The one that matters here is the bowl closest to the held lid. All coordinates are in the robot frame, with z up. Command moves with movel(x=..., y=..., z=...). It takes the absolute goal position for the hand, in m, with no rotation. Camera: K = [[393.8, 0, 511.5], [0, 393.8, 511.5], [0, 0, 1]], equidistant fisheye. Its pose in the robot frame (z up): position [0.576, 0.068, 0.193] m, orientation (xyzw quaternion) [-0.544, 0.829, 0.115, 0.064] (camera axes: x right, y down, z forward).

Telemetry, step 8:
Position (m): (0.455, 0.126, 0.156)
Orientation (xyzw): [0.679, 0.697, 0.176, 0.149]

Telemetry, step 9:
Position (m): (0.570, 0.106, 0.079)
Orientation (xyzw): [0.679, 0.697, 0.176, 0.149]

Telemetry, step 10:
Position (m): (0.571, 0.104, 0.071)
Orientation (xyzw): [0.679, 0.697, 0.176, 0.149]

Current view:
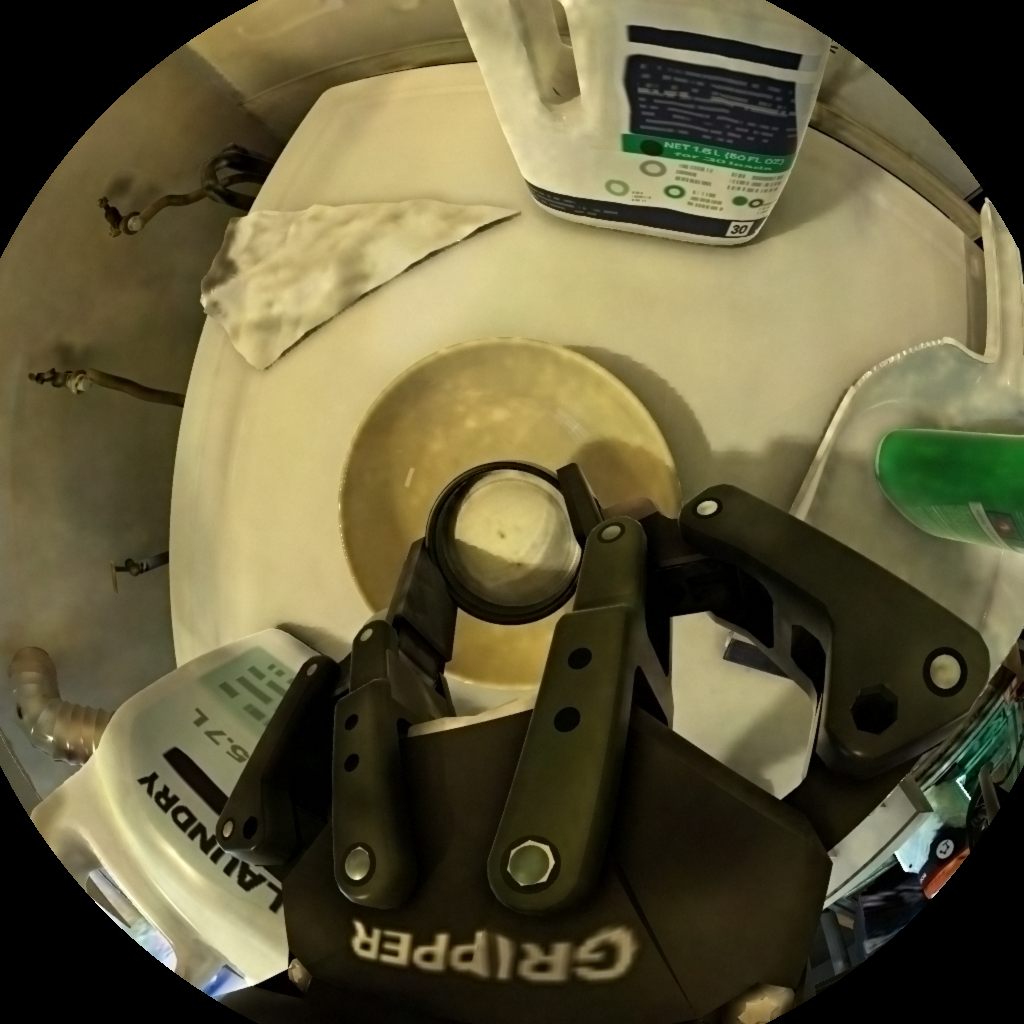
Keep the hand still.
movel(x=0.571, y=0.104, z=0.071)

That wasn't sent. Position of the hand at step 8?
(0.455, 0.126, 0.156)
